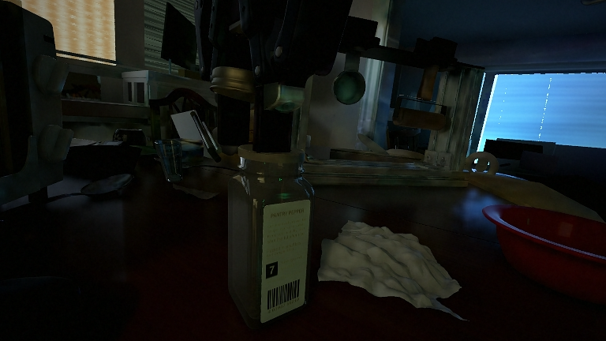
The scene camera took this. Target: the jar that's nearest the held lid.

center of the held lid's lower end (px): (248, 98)
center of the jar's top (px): (271, 148)
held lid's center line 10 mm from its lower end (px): (251, 82)
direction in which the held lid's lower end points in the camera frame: [-0.18, 0.98, 0.11]
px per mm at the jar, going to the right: 1.6
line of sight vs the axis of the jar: 83.0°
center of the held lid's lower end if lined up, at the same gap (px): (275, 100)
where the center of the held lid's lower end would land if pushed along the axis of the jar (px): (246, 144)
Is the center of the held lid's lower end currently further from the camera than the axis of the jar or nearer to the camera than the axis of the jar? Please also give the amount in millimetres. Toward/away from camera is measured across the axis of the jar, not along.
Unclear from this view: somewhere between 4.0 mm further and 23.0 mm further. A closer look or another angle would help.
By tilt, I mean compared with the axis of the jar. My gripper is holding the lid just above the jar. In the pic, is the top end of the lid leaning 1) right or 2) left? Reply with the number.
1
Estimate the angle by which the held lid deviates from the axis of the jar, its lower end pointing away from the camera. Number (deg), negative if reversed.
-3.8
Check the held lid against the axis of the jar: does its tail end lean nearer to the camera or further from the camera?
further
